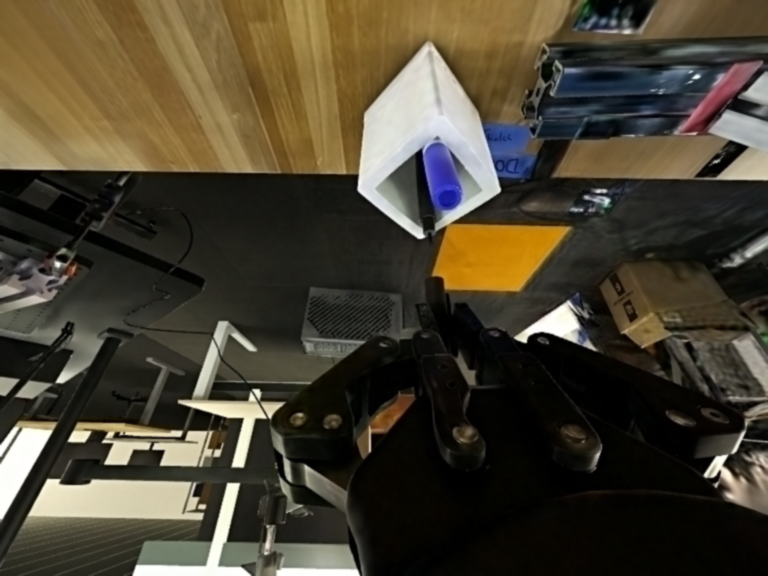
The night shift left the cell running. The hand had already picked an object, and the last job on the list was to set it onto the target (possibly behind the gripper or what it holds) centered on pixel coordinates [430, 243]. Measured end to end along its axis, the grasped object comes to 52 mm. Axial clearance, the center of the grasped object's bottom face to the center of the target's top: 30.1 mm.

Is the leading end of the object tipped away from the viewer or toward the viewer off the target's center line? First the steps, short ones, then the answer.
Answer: If it were straight, the object would be seen about 57° from end-on
It's seen about 66° from end-on
Its back end leans 66 - 57 = 9° away from the viewer, so its leading end points toward the viewer
Answer: toward

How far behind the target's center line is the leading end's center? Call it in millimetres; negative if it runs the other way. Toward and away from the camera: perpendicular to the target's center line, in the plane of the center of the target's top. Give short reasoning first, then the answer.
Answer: Leading end at (433, 280), target at (430, 243)
Gap along the axis ≈ 30.1 mm
Pushed straight on, it lands at (430, 244)
Its miss has a component of 0.2 px away from the viewer
Scale that way ≈ 0.94 px/mm
Offset = 0.2 / 0.94 = 0.2 mm
Answer: 0.2
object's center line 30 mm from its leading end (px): (438, 325)
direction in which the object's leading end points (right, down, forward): [-0.02, -0.92, 0.39]
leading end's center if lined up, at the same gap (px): (433, 279)
